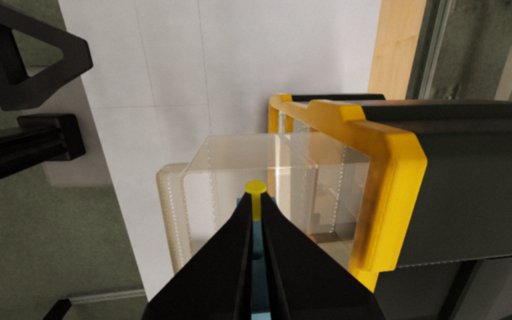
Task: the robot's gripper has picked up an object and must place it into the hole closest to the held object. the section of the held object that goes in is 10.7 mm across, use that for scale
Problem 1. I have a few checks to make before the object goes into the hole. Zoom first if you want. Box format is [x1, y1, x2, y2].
[190, 150, 320, 280]
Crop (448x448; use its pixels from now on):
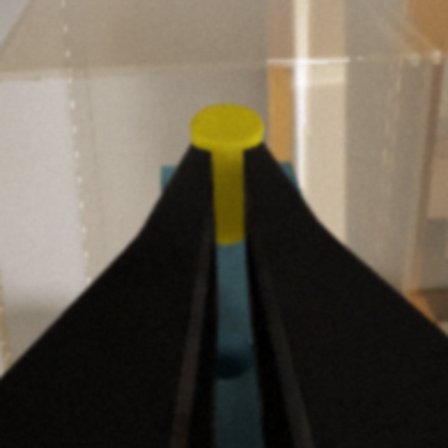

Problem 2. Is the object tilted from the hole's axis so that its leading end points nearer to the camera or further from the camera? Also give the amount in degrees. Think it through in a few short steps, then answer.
Leading end at [226, 236]
20 mm back along its center line: [226, 143]
If it were straight, that would be at [228, 134]
The difference has a component of 8.1 px nearer to the camera
At about 2.98 px/mm, that's 8.1 / 2.98 = 2.7 mm
Its back end leans asin(2.7 / 20) = 8° that way, so its leading end points further from the camera
Answer: further, 8°

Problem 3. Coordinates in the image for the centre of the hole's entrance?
[223, 354]

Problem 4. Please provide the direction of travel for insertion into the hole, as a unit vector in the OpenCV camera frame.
[-0.02, 0.94, 0.34]

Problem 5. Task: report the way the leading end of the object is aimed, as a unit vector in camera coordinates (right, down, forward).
[-0.01, 0.88, 0.47]

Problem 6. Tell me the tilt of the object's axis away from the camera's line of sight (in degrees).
46°

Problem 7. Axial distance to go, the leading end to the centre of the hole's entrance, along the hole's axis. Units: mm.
25.6 mm

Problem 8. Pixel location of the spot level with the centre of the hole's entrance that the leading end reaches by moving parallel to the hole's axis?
[223, 352]
